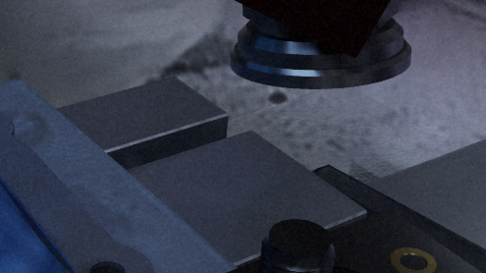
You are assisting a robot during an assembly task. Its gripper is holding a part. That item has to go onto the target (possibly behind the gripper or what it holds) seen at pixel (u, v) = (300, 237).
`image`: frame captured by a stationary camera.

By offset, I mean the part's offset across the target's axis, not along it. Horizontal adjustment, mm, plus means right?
1.1 mm
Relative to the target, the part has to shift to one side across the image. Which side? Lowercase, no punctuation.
right
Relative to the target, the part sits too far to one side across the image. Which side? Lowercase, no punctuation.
left
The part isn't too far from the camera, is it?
Yes, it is.
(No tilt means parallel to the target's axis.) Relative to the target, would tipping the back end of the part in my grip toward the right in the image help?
Yes
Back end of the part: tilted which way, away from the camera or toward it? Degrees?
Away from the camera, 8°
